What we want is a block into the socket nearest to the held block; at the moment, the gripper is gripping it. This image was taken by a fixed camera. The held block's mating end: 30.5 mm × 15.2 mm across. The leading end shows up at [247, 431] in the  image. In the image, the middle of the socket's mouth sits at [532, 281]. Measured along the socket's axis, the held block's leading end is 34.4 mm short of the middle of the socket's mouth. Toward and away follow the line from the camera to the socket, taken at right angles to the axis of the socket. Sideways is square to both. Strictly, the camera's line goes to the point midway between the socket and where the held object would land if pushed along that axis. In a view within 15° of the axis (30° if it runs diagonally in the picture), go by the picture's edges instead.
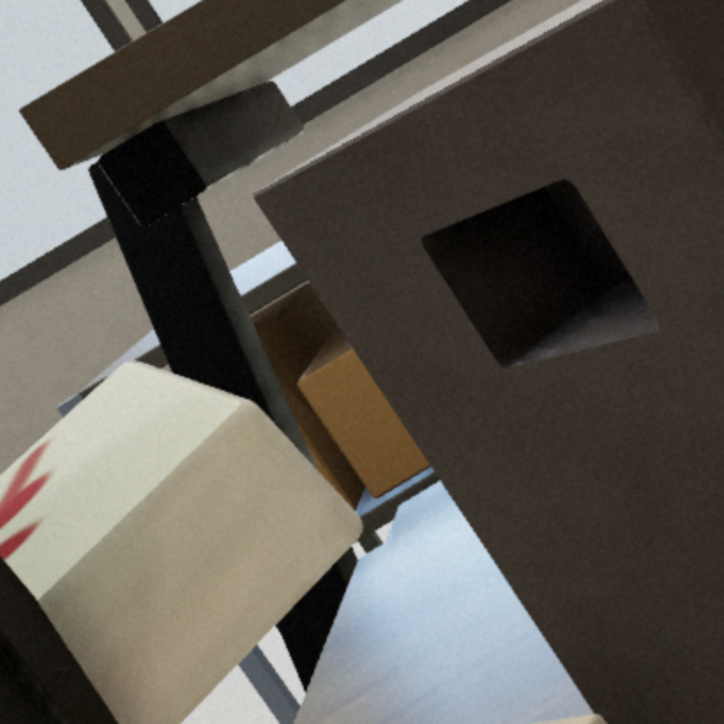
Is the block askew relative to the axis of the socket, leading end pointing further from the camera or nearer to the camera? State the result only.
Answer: Nearer
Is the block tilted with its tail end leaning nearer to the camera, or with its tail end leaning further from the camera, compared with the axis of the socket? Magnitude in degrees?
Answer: 8 degrees further
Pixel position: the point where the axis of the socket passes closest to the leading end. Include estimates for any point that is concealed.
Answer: [256, 484]
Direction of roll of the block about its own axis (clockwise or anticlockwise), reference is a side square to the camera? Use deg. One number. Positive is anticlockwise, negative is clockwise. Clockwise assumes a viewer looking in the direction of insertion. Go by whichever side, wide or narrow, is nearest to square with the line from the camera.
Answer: -21
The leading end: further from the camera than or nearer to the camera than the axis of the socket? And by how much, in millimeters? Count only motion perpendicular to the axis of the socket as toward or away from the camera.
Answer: 7 mm nearer
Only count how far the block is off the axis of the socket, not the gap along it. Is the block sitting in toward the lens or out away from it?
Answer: in
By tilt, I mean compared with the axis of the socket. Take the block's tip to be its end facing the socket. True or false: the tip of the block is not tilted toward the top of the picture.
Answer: False
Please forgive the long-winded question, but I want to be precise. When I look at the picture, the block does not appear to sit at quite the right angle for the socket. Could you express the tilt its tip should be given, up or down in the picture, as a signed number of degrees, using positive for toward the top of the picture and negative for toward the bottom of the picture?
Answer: -10°
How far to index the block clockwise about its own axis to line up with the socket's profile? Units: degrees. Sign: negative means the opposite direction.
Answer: -11
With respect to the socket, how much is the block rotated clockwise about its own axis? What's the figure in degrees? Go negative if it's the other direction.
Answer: 11
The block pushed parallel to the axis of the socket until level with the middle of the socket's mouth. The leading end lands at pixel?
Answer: [534, 227]
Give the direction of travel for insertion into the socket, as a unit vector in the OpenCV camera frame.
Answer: [0.63, -0.51, 0.59]
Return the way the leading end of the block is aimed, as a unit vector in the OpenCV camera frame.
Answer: [0.59, -0.67, 0.45]
